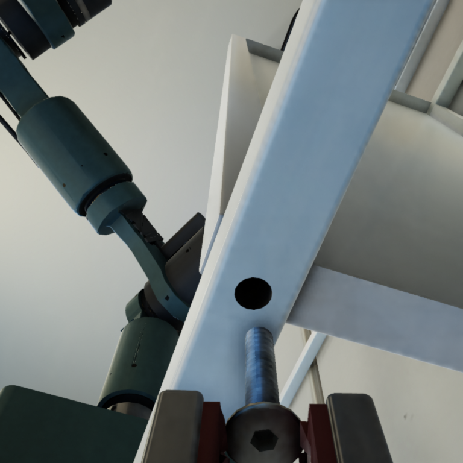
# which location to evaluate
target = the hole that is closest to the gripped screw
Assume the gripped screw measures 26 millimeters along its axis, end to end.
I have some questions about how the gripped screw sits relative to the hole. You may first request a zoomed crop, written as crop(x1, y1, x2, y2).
crop(80, 193, 350, 463)
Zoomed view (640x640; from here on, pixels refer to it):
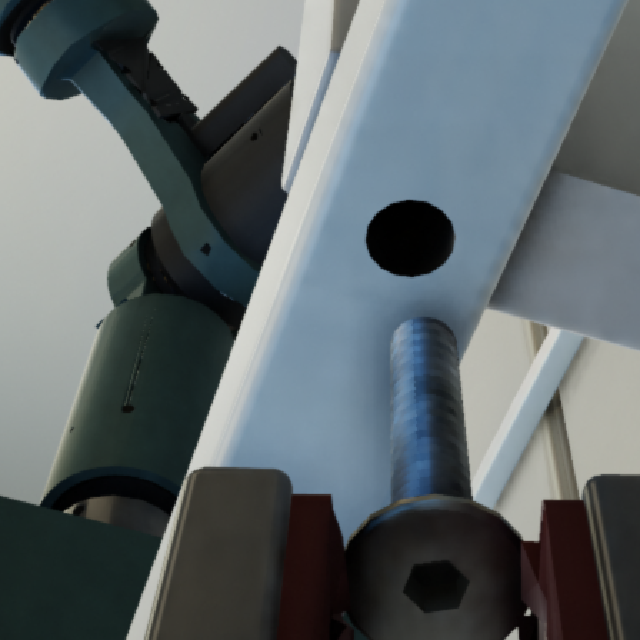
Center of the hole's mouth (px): (410, 238)
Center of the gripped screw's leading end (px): (423, 342)
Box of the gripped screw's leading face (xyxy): [390, 313, 456, 371]
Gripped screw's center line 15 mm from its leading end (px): (429, 465)
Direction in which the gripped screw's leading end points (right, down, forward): [0.02, -0.31, 0.95]
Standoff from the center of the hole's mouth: 2 mm
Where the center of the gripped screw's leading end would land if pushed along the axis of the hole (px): (422, 323)
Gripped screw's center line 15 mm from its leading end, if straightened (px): (433, 488)
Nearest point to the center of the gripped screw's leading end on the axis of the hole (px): (411, 256)
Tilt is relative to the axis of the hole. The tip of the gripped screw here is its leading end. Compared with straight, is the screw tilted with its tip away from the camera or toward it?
It's tilted with its tip away from the camera.
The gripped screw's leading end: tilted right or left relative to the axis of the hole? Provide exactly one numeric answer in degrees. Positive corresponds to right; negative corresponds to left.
1
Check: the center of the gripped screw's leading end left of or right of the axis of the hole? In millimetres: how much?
0 mm
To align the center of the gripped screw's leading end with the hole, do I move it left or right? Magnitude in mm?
0 mm
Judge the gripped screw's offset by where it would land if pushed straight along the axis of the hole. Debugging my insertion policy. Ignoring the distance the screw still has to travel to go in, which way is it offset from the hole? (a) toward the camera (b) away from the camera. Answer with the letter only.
b
